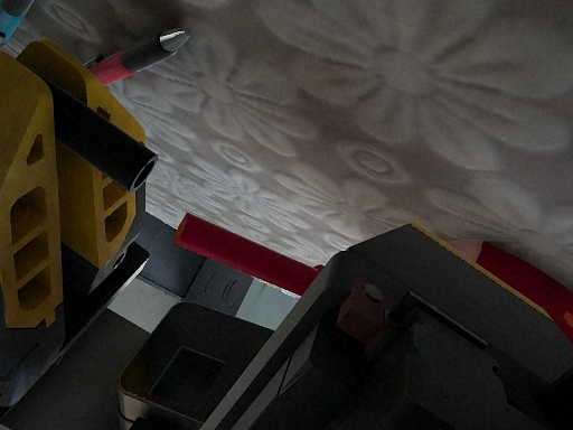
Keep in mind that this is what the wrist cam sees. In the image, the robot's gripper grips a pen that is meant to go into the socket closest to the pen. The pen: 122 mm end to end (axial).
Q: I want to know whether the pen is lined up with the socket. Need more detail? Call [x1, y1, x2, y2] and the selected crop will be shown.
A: [70, 130, 290, 350]
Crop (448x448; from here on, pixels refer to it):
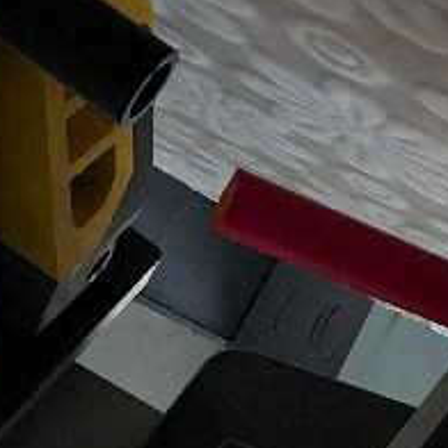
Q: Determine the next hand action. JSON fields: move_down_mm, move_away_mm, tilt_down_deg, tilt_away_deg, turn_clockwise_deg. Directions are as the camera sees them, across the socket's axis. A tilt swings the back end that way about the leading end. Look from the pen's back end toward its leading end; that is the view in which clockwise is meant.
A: {"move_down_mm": -5.1, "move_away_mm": 1.4, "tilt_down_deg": 12, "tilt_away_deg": -16, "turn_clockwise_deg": 0}
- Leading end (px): (225, 198)
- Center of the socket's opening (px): (150, 90)
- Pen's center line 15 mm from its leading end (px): (346, 249)
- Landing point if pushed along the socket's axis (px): (120, 125)
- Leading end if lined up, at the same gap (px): (253, 162)
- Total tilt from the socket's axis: 19.6°
